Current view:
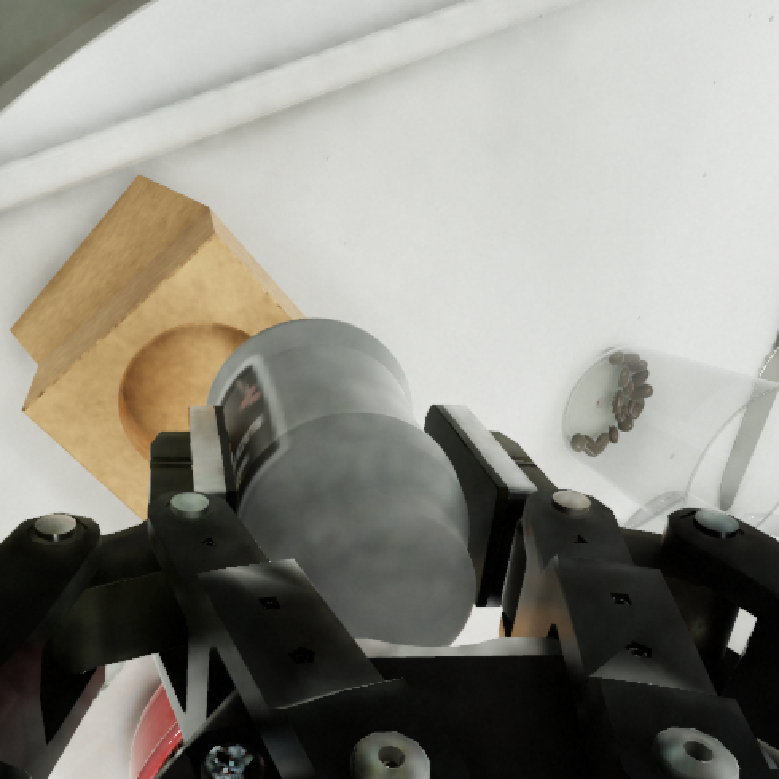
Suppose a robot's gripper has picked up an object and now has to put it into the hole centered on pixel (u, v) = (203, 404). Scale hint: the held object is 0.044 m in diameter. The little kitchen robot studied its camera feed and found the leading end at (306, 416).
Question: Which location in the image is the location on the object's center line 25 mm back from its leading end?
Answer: (327, 468)
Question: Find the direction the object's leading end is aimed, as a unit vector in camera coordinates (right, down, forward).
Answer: [-0.06, -0.44, 0.89]
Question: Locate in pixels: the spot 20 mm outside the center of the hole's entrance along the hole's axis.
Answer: (205, 434)
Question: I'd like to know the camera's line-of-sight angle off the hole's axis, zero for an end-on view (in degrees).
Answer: 23
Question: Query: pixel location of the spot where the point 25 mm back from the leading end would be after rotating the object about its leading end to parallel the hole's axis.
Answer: (326, 469)
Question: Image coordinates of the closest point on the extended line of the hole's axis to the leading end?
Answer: (211, 495)
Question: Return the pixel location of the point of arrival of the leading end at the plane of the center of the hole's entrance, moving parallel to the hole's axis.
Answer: (278, 337)
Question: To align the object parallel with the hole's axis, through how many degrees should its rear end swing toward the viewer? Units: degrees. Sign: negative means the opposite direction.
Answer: 0
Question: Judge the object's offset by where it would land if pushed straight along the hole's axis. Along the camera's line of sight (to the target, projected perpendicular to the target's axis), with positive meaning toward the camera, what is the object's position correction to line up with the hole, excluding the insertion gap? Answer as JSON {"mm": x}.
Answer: {"mm": -14.0}
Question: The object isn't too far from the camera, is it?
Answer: No, it isn't.
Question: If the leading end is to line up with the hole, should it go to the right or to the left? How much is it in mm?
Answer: 23.7 mm left
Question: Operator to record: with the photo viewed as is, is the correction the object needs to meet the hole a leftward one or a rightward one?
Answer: Leftward
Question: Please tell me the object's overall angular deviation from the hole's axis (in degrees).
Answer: 1
